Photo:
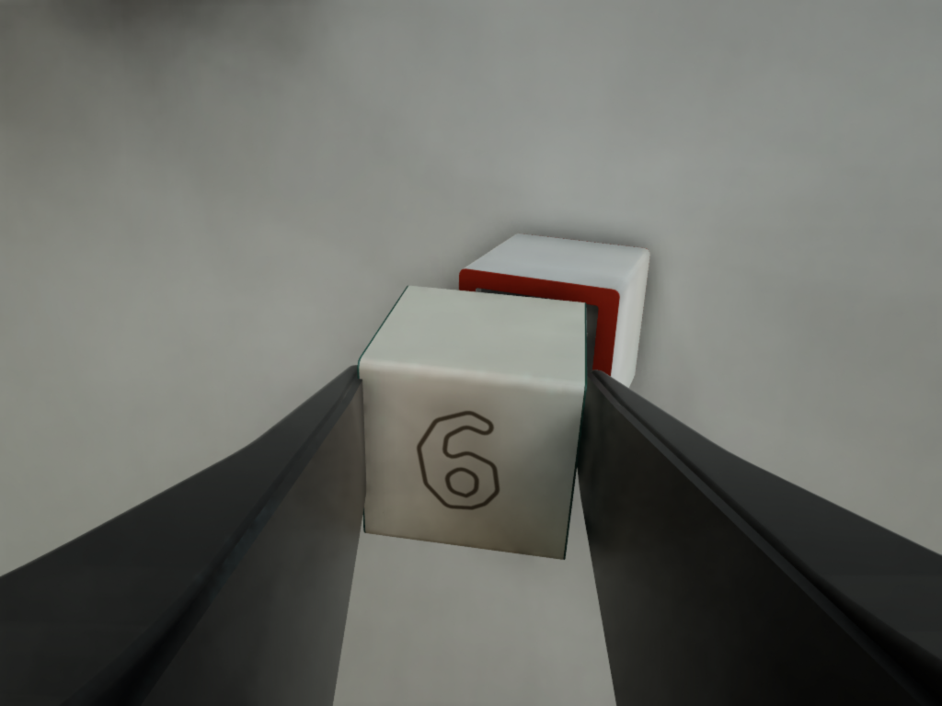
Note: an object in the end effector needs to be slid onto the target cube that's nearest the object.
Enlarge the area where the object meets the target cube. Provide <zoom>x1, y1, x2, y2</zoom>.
<zoom>210, 110, 670, 570</zoom>
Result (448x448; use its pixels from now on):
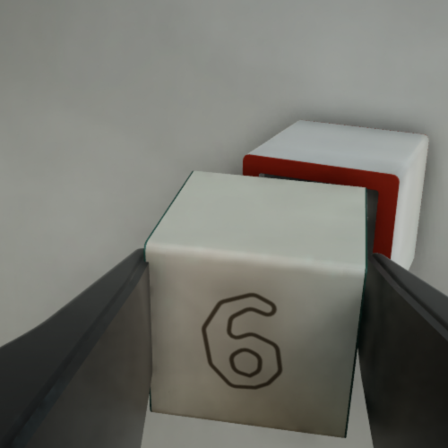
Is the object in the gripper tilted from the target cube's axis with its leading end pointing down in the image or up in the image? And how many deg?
up, 3°
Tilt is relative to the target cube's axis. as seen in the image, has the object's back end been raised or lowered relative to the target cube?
it's been lowered.
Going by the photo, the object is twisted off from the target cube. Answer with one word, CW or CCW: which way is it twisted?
CW
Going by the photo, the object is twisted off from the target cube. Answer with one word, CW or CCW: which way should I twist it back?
CCW
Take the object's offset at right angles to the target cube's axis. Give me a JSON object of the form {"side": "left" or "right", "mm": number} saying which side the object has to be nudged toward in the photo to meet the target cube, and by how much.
{"side": "right", "mm": 4.8}
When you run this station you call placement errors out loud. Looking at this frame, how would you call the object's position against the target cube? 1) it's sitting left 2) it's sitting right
1
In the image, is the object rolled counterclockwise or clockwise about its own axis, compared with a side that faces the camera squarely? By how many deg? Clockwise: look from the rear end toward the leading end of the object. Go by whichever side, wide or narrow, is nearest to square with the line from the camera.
counterclockwise, 10°
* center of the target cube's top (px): (313, 239)
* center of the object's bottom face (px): (275, 252)
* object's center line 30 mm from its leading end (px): (249, 348)
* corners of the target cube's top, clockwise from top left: (241, 152), (400, 174), (384, 325), (239, 293)
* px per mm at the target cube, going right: 5.1
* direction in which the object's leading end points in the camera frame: [0.15, -0.43, 0.89]
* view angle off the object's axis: 28°
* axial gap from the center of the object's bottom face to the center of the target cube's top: 7.6 mm
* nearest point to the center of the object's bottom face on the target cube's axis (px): (300, 254)
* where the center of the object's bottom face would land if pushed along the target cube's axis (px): (289, 238)
